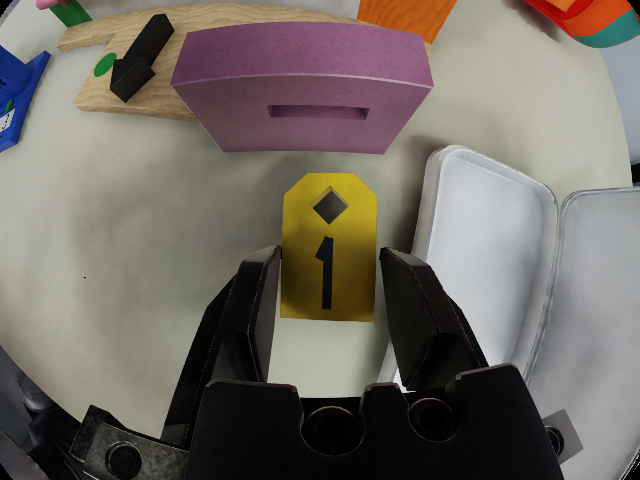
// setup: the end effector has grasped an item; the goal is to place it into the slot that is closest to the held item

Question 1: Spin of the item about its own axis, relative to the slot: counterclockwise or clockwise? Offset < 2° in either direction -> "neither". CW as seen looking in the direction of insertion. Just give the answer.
counterclockwise
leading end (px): (330, 175)
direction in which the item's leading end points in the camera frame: [0.03, -1.00, 0.07]
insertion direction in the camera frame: [0.01, -1.00, 0.06]
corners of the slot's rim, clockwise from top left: (267, 105), (370, 108), (365, 120), (270, 117)
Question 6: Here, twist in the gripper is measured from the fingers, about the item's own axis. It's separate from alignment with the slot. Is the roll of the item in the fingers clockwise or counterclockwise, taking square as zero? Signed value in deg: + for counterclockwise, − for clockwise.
8.9
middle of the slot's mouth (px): (318, 111)
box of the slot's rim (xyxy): [267, 105, 370, 120]
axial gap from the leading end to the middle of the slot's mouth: 21.0 mm
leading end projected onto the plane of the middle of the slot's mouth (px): (330, 129)
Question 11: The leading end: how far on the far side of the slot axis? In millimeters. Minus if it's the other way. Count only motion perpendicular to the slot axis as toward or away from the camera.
14.8
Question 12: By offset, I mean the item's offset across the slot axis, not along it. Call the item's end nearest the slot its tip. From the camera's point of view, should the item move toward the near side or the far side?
Toward the near side.
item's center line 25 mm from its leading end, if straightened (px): (330, 237)
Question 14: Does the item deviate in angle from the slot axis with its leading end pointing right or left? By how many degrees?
0.9° right
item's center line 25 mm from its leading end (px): (329, 237)
